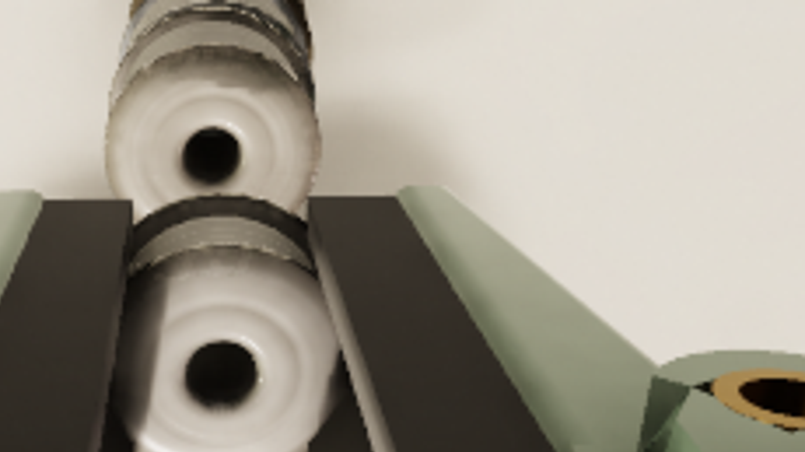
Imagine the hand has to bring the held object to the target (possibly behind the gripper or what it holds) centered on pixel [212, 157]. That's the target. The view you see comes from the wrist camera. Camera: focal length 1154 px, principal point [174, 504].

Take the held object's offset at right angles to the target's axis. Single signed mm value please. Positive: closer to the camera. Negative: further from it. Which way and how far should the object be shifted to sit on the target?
4
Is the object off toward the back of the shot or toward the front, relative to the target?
Toward the back
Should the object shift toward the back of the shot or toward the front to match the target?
Toward the front
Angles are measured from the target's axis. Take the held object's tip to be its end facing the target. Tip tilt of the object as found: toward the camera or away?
As found, the tip is tilted 4.3° away from the camera.
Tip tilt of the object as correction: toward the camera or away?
As correction, the tip should be tilted 4.3° toward the camera.
